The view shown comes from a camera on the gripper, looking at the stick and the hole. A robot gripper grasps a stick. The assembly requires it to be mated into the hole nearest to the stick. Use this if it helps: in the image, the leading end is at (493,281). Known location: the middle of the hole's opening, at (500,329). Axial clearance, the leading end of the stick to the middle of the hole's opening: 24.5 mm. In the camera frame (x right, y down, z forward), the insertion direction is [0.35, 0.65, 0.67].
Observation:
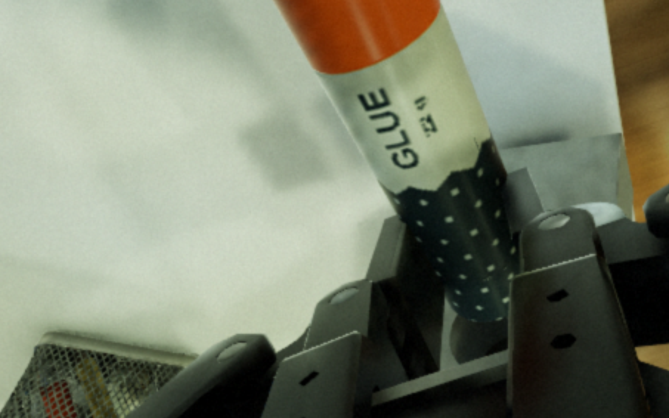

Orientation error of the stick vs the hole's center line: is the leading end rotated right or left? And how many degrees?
1 deg right

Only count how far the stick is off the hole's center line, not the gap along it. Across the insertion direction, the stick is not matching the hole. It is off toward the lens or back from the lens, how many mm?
Toward the lens, 4.6 mm.

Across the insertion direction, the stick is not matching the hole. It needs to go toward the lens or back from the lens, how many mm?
Back from the lens, 4.6 mm.

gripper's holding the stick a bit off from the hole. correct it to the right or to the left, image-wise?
to the left

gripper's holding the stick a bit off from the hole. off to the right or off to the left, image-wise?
to the right
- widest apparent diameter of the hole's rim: 108 px
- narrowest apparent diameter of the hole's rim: 85 px
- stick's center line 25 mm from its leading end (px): (460,214)
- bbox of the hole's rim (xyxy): [449, 286, 554, 376]
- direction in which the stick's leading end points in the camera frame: [0.36, 0.65, 0.66]
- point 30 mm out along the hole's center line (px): (466,263)
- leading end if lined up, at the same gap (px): (473,277)
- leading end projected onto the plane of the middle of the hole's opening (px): (519,334)
